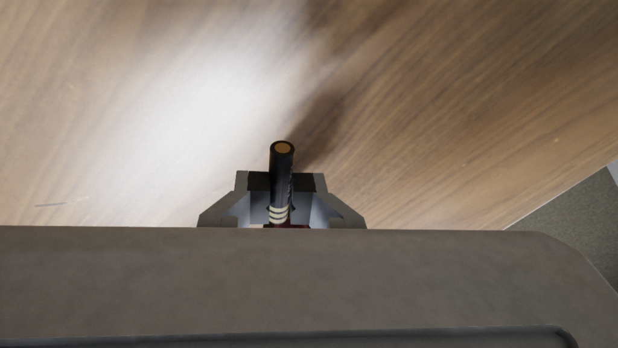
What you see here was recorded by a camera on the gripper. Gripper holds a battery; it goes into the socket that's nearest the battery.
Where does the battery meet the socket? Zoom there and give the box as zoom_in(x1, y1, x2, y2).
zoom_in(210, 130, 360, 280)
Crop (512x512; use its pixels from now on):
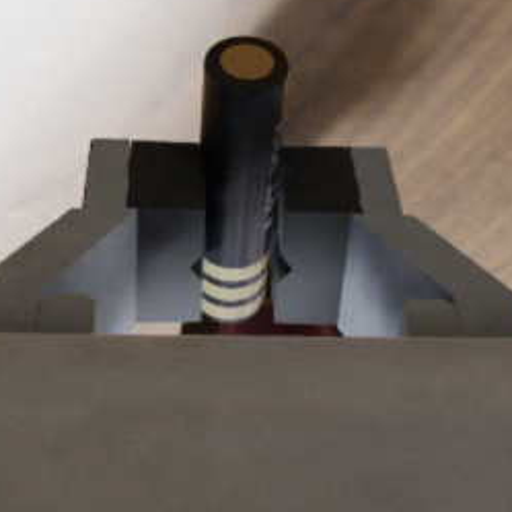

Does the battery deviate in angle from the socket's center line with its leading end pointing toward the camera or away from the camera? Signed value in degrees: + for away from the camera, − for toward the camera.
10

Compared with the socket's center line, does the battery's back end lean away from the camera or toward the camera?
toward

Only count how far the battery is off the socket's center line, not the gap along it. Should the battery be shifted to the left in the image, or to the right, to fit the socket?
It should be shifted to the right.

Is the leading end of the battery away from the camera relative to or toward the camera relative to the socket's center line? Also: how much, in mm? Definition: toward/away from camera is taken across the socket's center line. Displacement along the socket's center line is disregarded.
toward, 4.7 mm

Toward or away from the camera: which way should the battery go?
Away from the camera

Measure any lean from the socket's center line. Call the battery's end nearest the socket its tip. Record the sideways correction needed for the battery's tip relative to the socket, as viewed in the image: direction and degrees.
Left, 2°

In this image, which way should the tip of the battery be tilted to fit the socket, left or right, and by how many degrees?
Left, 2 degrees
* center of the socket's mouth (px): (277, 339)
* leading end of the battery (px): (227, 299)
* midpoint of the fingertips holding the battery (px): (237, 180)
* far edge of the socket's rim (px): (282, 306)
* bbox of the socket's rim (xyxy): [228, 305, 326, 374]
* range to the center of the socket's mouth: 19.2 cm
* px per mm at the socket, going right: 6.6
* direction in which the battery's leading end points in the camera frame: [-0.11, 0.71, 0.69]
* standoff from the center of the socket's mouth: 10.1 mm
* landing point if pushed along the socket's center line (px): (220, 352)
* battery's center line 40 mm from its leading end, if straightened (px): (263, 58)
